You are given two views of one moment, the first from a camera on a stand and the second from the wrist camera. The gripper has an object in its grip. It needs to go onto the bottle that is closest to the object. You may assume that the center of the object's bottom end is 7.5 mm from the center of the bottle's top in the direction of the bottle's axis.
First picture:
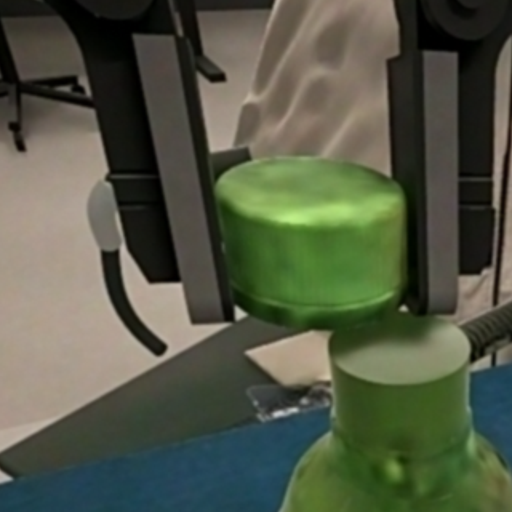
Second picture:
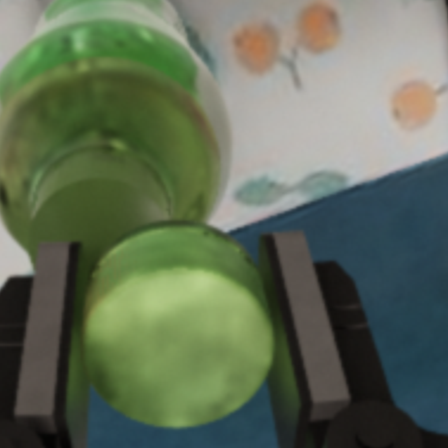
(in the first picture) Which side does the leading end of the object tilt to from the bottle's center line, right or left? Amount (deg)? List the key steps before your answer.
Leading end at [319, 288]
10 mm back along its center line: [315, 230]
If it were straight, that would be at [312, 230]
The difference has a component of 2.3 px right
At about 6.24 px/mm, that's 2.3 / 6.24 = 0.4 mm
Its tail end leans asin(0.4 / 10) = 2° that way, so its leading end points left
Answer: left, 2°

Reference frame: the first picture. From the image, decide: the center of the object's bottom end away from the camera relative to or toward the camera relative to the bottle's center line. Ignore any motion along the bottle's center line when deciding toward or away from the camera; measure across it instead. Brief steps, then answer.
The first picture: leading end at [319, 288], bottle at [399, 344]
The second picture: leading end at [174, 300], bottle at [99, 246]
Let g be the gap along the axis, d the offset away from the first picture's camera, and s the offset to the right in the first picture
s ≈ -13.2 mm
In the first picture it looks 9.2 mm out along the axis: 0.87 g + 0.49 d + 0.03 s = 9.2
In the second picture it looks 8.6 mm out along the axis: 0.42 g + 0.91 d = 8.6
Solving: g = 7.7 mm, d = 5.9 mm
Answer: away
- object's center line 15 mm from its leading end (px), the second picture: [177, 348]
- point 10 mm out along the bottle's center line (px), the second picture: [98, 272]
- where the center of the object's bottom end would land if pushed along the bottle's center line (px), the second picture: [171, 280]
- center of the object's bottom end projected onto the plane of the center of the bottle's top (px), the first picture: [323, 329]

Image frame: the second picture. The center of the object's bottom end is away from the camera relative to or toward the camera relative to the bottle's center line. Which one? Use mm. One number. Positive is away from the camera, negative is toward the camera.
7.4
